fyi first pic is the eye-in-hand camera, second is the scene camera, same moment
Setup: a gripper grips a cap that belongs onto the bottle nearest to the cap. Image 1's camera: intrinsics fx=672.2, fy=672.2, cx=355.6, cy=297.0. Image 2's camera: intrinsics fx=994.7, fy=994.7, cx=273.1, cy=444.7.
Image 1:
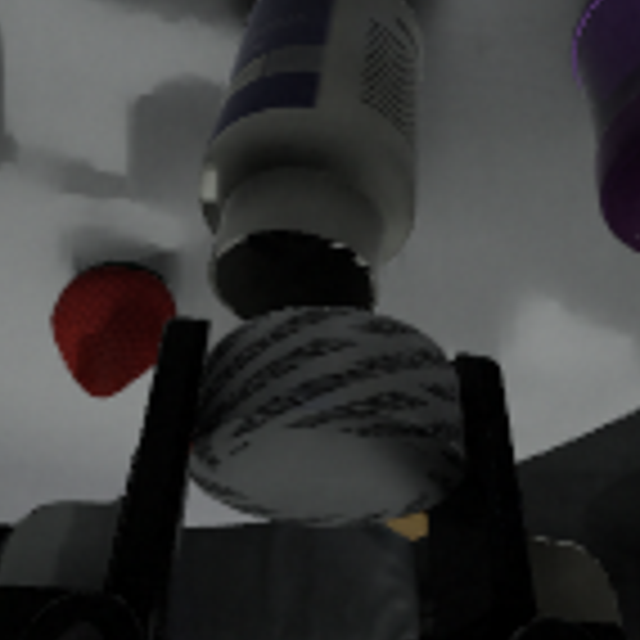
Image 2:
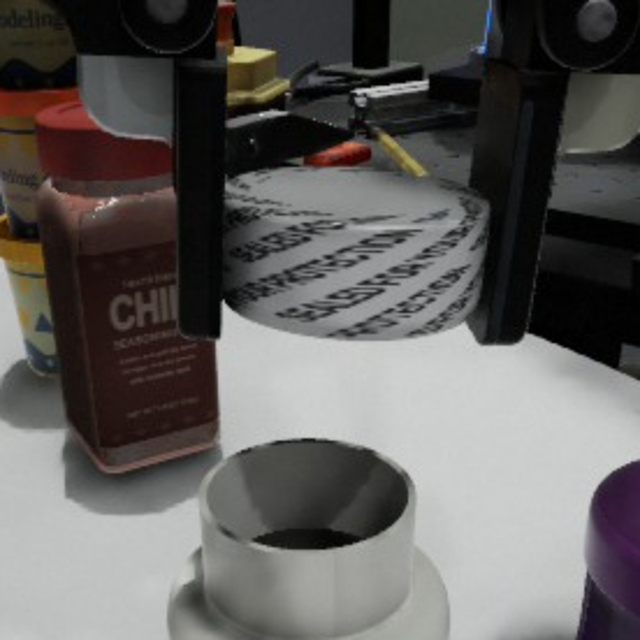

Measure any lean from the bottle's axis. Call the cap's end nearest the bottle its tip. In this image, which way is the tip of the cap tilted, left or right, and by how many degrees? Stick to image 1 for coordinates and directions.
Left, 4 degrees
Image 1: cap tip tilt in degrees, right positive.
-4
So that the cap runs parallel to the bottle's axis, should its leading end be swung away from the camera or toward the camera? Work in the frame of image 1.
Toward
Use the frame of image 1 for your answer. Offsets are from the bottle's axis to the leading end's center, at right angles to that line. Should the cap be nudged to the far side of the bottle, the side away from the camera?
Yes
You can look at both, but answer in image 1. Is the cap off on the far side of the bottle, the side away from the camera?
No
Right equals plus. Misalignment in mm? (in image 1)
8.5 mm
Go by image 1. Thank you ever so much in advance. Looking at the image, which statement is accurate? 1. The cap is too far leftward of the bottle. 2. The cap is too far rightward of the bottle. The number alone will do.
2
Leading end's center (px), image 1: (329, 380)
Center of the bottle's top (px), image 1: (293, 288)
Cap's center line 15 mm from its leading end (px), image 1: (326, 470)
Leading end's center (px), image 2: (346, 298)
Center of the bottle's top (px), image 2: (307, 491)
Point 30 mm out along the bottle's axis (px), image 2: (305, 308)
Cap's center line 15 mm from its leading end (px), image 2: (353, 199)
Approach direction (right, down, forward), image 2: [0.02, 0.87, 0.49]
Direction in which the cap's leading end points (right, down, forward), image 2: [-0.04, 0.89, 0.44]
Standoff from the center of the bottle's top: 26.1 mm
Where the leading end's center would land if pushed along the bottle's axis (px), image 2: (344, 446)
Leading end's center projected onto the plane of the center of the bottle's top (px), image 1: (344, 253)
